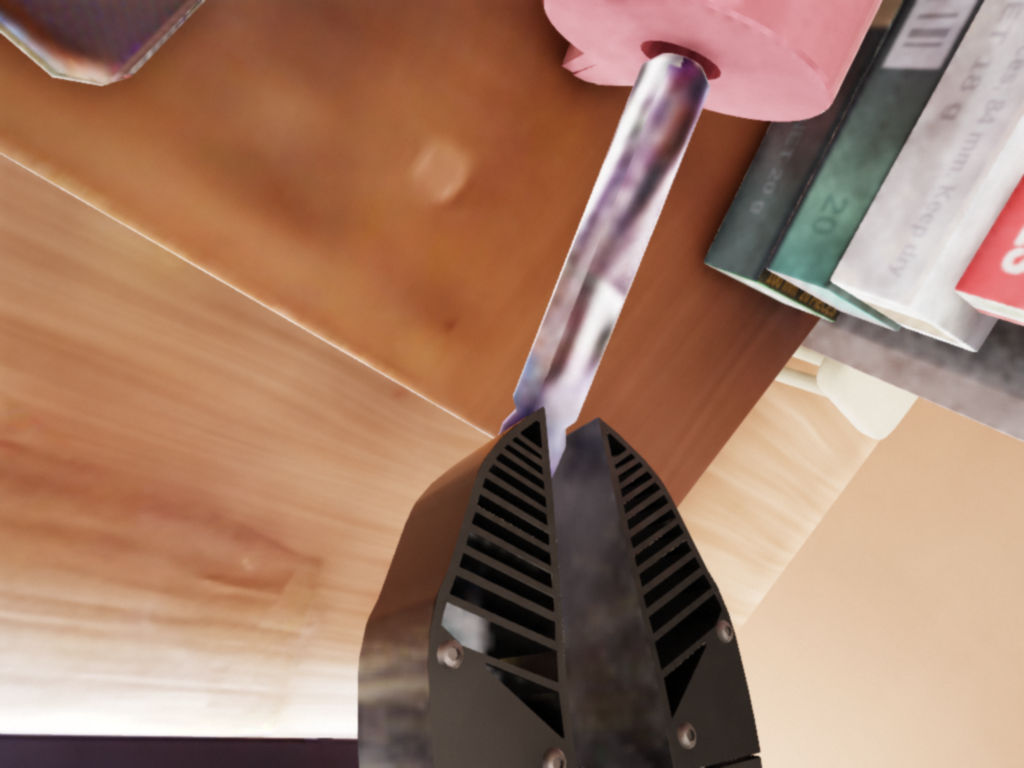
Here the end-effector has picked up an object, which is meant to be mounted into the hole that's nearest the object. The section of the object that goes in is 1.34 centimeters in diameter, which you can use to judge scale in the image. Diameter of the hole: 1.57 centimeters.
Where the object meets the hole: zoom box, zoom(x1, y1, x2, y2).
zoom(480, 20, 810, 350)
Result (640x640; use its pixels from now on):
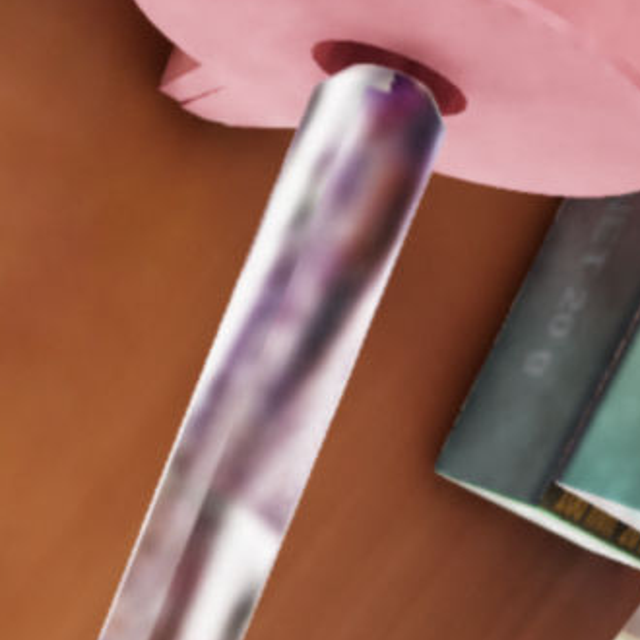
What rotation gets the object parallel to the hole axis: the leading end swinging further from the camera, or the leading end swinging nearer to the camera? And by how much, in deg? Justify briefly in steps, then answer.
If it were straight, the object would be seen about 74° from end-on
It's seen about 74° from end-on
Its rear end leans 74 - 74 = 0°
Answer: 0 degrees
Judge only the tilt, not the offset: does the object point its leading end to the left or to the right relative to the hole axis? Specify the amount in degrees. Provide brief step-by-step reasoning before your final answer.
Leading end at [390, 83]
50 mm back along its center line: [189, 591]
If it were straight, that would be at [179, 587]
The difference has a component of 10.4 px to the right
At about 9.79 px/mm, that's 10.4 / 9.79 = 1.1 mm
Its rear end leans asin(1.1 / 50) = 1° that way, so its leading end points to the left
Answer: left, 1 degree
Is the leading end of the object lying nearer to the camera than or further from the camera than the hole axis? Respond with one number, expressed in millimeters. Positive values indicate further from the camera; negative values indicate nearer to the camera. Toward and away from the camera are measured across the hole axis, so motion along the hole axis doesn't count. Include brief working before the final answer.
Leading end at [390, 83], hole at [388, 79]
Gap along the axis ≈ 1.8 mm
Pushed straight in, it lands at [398, 63]
Its miss has a component of 18.6 px nearer to the camera
Scale that way ≈ 3.46 px/mm
Offset = 18.6 / 3.46 = 5.4 mm
Answer: -5.4
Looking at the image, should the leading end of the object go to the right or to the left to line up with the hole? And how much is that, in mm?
left, 0.3 mm
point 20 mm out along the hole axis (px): [301, 286]
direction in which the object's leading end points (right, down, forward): [0.34, -0.91, -0.25]
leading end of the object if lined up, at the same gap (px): [380, 98]
